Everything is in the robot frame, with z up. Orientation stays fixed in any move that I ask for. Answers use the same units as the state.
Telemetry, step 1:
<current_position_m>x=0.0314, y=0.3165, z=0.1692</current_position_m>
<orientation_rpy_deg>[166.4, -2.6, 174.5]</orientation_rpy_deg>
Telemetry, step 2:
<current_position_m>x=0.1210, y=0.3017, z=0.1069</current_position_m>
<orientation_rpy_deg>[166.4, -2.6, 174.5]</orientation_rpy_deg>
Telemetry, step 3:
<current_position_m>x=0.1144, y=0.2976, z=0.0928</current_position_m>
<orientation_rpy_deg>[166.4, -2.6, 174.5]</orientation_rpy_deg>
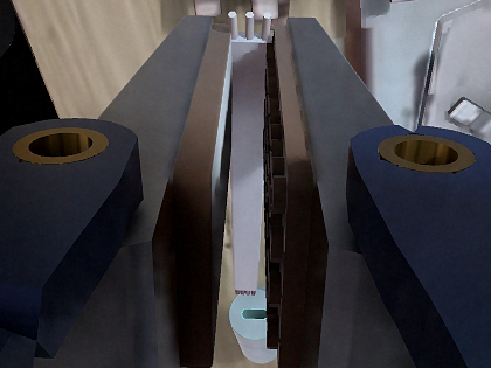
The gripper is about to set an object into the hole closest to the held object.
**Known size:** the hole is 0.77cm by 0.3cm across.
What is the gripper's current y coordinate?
0.2976 m
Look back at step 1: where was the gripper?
x=0.0314, y=0.3165, z=0.1692
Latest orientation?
[166.4, -2.6, 174.5]
